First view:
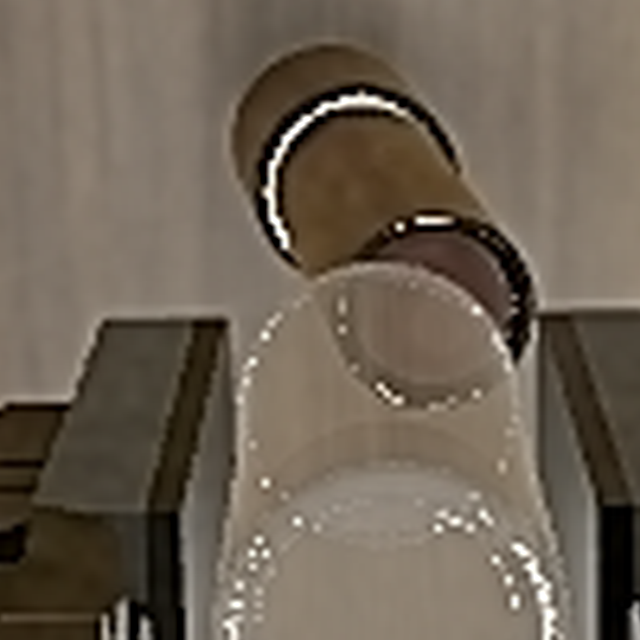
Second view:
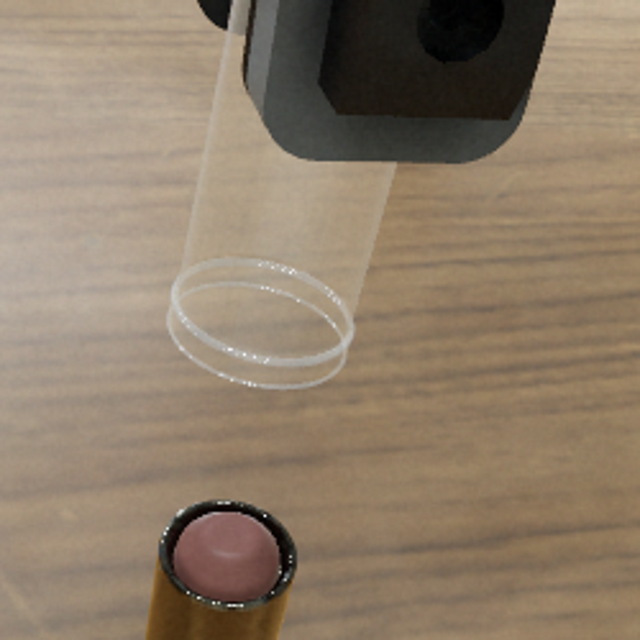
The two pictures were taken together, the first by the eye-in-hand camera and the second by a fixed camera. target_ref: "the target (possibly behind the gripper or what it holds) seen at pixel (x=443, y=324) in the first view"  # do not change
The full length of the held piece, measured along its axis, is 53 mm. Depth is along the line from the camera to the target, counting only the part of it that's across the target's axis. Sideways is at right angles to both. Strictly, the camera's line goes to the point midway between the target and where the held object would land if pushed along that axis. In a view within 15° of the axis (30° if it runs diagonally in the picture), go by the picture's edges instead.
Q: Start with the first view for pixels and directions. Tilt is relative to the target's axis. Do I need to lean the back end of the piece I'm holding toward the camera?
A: No.
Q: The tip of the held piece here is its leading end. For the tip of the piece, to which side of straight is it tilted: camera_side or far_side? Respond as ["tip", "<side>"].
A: ["tip", "far_side"]
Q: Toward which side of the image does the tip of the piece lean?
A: Right
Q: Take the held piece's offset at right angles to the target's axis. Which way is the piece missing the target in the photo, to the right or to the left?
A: It's missing it to the left.
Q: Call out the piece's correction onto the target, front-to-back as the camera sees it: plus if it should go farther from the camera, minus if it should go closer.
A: +5.0 mm
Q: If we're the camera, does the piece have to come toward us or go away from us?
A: away from us
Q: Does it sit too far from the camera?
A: No.
